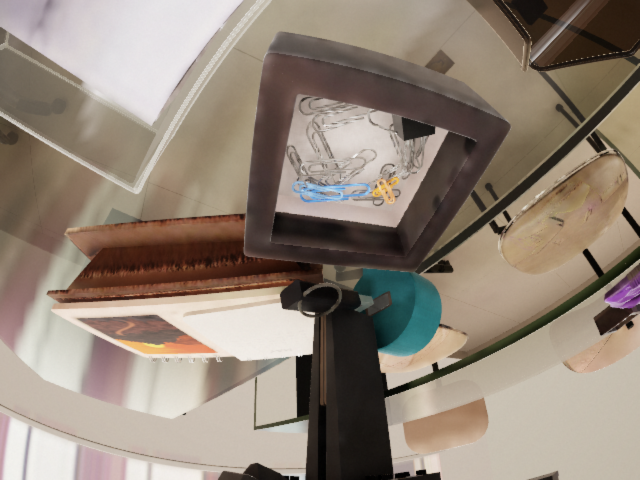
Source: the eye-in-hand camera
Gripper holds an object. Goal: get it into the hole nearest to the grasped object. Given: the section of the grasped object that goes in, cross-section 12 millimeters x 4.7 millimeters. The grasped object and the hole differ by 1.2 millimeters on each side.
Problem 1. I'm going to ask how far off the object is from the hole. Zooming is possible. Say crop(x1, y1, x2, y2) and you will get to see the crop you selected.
crop(290, 240, 400, 350)
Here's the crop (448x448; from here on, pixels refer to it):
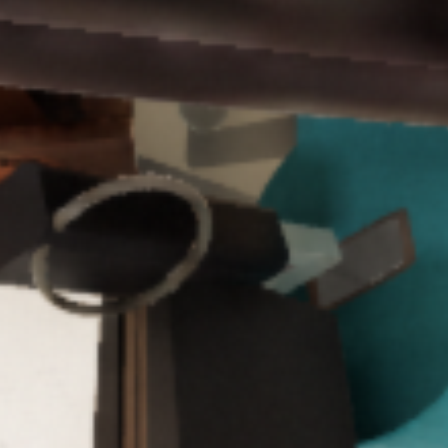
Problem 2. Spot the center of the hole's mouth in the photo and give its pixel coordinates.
(358, 263)
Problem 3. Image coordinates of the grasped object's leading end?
(302, 265)
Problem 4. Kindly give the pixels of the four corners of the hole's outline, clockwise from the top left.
(313, 261), (396, 214), (406, 264), (320, 310)
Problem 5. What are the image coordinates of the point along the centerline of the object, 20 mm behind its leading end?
(191, 250)
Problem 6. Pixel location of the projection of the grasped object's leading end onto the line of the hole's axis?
(325, 250)
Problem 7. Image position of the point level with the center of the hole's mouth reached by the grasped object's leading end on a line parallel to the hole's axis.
(335, 277)
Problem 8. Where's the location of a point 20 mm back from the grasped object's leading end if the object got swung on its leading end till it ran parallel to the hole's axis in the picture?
(183, 219)
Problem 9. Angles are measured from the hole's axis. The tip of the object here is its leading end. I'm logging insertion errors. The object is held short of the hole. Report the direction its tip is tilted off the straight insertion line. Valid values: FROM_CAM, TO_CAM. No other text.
FROM_CAM
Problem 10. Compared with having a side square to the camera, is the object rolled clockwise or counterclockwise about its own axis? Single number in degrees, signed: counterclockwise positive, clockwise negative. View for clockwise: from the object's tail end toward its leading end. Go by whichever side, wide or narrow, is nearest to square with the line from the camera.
31
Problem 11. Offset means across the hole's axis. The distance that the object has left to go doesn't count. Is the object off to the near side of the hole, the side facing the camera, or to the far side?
far
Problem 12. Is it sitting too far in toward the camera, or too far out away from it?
Too far out away from it
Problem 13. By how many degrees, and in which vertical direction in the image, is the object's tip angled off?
9° up
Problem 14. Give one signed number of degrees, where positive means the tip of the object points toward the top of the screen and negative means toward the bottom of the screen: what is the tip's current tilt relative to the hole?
9
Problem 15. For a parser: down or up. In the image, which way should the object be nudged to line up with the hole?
up
